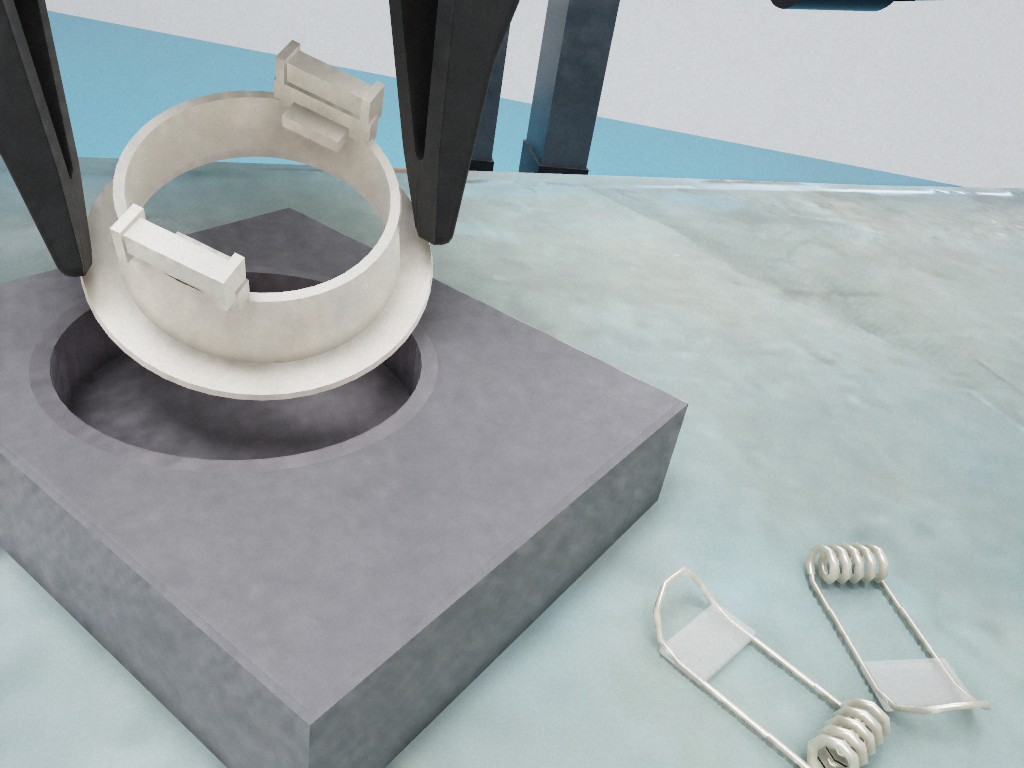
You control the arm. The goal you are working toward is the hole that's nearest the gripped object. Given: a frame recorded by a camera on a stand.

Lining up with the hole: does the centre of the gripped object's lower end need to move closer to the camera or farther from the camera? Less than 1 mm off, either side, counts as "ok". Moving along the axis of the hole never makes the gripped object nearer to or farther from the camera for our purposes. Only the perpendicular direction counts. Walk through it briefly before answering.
Bottom at (265, 255), hole at (247, 350)
Gap along the axis ≈ 14.6 mm
Pushed straight in, it lands at (266, 323)
Its miss has a component of 26.6 px farther from the camera
Scale that way ≈ 2.7 px/mm
Offset = 26.6 / 2.7 = 9.9 mm
Answer: closer

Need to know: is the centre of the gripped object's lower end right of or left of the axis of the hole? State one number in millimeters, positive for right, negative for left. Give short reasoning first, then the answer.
Bottom at (265, 255), hole at (247, 350)
Gap along the axis ≈ 14.6 mm
Pushed straight in, it lands at (266, 323)
Its miss has a component of 19.6 px right
Scale that way ≈ 5.54 px/mm
Offset = 19.6 / 5.54 = 3.5 mm
Answer: 3.5

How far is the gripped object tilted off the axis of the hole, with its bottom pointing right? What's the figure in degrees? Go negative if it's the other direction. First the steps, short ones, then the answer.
Bottom at (265, 255)
20 mm back along its center line: (262, 180)
If it were straight, that would be at (264, 148)
The difference has a component of 2.8 px left
At about 6.21 px/mm, that's 2.8 / 6.21 = 0.5 mm
Its top leans asin(0.5 / 20) = 1° that way, so its bottom points right
Answer: 1

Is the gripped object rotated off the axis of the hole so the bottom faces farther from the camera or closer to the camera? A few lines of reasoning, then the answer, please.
If it were straight, the gripped object would be seen about 65° from end-on
It's seen about 38° from end-on
Its top leans 65 - 38 = 27° closer to the camera, so its bottom points farther from the camera
Answer: farther
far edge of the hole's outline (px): (247, 272)
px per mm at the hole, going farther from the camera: 2.9
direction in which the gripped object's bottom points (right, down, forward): [-0.22, 0.49, 0.84]
